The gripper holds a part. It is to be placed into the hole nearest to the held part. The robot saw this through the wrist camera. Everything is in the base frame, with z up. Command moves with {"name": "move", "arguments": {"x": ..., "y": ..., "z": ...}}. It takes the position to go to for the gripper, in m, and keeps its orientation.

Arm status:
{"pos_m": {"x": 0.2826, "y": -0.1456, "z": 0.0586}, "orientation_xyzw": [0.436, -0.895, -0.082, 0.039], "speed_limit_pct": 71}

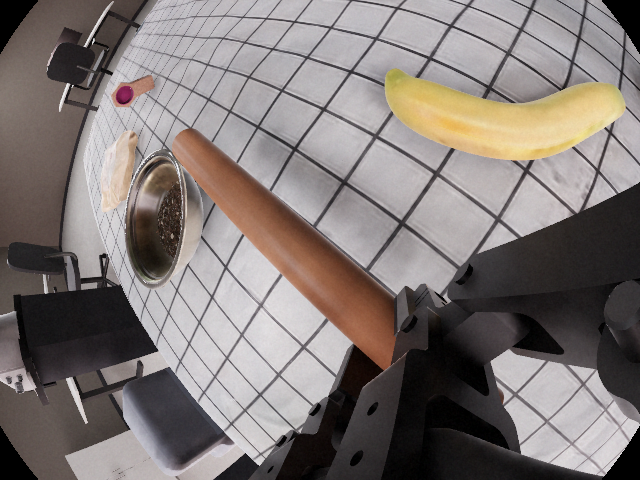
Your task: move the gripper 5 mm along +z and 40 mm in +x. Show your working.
Now at {"x": 0.2826, "y": -0.1456, "z": 0.0586}
Move by {"x": 0.0400, "y": 0.0000, "z": 0.0050}
x: 0.2826 + 0.0400 = 0.3226
y: -0.1456 + 0.0000 = -0.1456
z: 0.0586 + 0.0050 = 0.0636
Final answer: {"name": "move", "arguments": {"x": 0.3226, "y": -0.1456, "z": 0.0636}}

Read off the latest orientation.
[0.436, -0.895, -0.082, 0.039]
